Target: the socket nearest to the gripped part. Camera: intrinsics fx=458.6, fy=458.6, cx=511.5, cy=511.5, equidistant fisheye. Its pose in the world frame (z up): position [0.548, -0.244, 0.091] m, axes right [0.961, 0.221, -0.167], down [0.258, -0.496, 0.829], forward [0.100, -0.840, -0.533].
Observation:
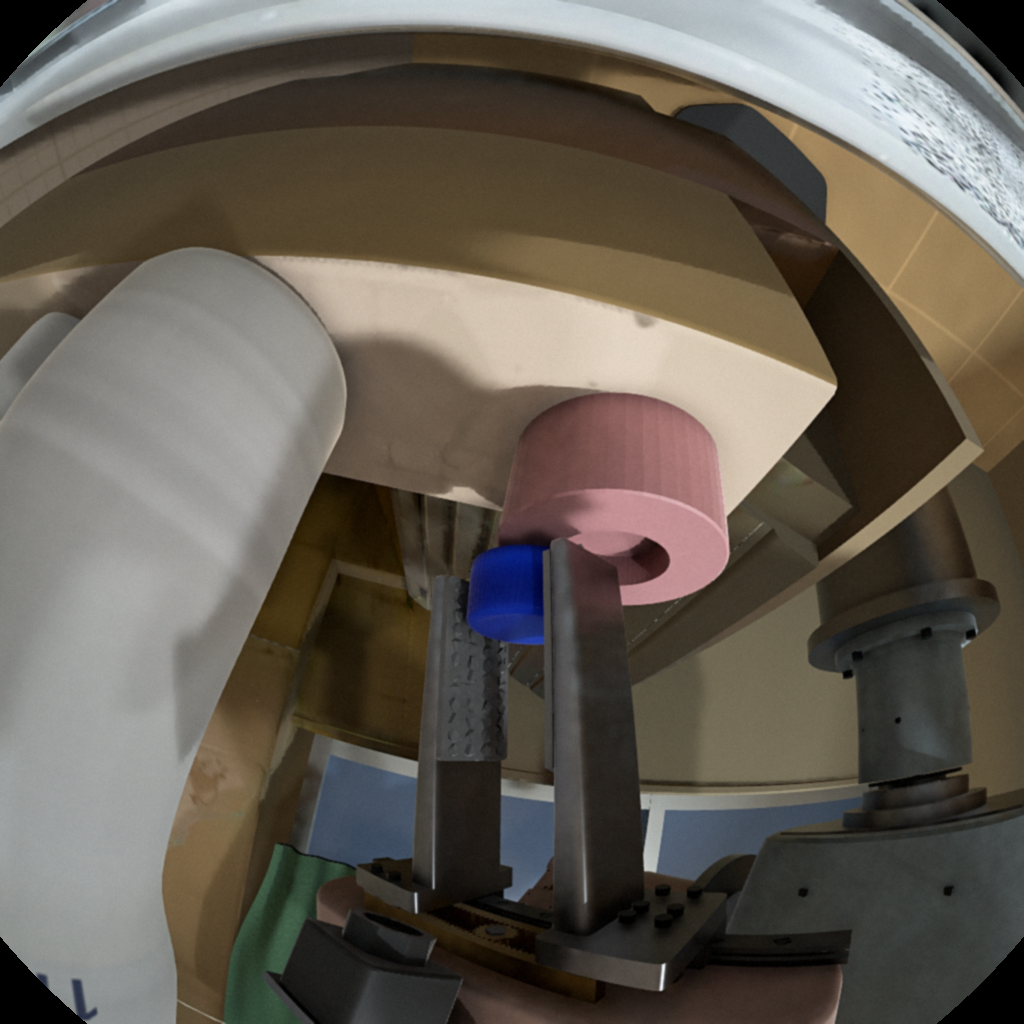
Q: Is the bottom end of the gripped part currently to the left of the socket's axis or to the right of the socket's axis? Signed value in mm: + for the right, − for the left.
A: -22
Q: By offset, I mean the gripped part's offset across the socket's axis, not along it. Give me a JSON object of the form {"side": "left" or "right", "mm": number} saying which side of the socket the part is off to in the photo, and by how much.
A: {"side": "left", "mm": 22}
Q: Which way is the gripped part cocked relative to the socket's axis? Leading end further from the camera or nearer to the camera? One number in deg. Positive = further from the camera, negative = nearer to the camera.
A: -1
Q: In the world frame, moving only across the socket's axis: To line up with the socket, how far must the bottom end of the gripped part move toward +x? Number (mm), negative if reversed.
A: +21
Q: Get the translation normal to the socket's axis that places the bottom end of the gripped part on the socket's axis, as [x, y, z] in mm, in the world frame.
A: [21.2, 7.3, 0.0]
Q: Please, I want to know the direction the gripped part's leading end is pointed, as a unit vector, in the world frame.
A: [-0.10, 0.00, -1.00]
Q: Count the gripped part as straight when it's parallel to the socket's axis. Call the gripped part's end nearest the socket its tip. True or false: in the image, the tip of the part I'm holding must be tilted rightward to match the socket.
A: True
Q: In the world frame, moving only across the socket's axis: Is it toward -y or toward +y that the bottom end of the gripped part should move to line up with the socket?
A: +y
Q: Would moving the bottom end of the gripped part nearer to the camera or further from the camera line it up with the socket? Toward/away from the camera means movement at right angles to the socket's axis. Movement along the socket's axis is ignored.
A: Nearer
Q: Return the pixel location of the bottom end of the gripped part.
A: (528, 571)
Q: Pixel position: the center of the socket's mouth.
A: (612, 561)
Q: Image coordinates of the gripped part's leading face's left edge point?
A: (472, 568)
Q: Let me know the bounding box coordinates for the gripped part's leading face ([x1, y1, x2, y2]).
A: [471, 544, 586, 592]
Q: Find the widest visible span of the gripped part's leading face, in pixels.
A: 114
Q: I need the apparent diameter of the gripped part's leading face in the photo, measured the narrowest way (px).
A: 48
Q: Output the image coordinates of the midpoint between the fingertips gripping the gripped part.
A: (523, 575)
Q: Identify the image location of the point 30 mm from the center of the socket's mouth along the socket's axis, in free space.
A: (602, 667)
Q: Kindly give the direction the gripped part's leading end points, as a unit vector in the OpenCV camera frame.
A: [0.07, -0.85, 0.52]
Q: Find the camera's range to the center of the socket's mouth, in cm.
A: 12.7 cm
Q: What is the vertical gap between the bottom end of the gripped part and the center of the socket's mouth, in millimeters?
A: 5
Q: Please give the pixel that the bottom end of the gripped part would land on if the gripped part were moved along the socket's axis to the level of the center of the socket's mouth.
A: (531, 553)
